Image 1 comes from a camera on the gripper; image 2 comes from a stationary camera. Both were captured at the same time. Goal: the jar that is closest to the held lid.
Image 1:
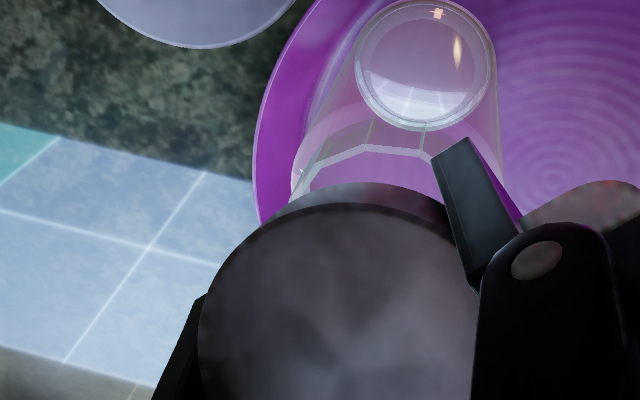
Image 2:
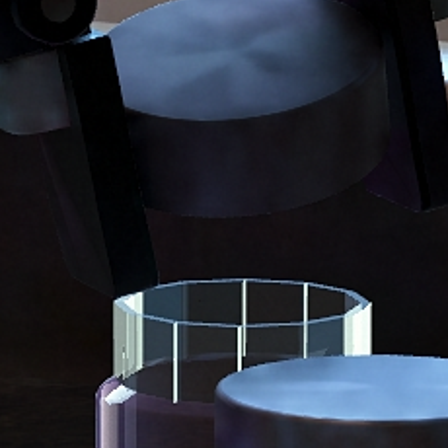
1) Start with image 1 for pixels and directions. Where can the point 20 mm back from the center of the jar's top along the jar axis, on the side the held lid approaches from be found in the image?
(368, 307)
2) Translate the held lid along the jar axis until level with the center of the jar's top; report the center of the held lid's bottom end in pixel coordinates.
(385, 235)
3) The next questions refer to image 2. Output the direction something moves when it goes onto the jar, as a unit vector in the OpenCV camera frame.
[0.00, 0.98, 0.19]
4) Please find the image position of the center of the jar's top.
(242, 302)
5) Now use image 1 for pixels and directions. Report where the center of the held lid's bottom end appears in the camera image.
(367, 320)
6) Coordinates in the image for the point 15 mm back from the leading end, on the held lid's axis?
(352, 366)
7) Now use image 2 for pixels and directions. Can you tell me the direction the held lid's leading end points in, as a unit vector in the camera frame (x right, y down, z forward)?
[0.10, 0.87, 0.49]
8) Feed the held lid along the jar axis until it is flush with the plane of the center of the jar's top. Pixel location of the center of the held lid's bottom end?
(241, 302)
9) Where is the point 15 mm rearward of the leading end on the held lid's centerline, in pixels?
(232, 53)
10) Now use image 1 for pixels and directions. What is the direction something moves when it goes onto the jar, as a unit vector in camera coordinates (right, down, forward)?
[0.21, -0.52, 0.83]
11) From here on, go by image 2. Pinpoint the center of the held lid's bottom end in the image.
(242, 146)
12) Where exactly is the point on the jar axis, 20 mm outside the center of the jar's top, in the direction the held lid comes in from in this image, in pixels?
(242, 165)
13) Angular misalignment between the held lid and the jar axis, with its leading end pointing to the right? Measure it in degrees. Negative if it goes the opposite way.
5
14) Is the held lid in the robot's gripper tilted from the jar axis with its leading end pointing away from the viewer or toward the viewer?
Away
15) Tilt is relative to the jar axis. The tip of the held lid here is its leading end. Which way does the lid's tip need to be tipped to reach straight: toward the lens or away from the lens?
Toward the lens, by 19°.
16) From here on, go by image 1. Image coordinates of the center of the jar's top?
(384, 235)
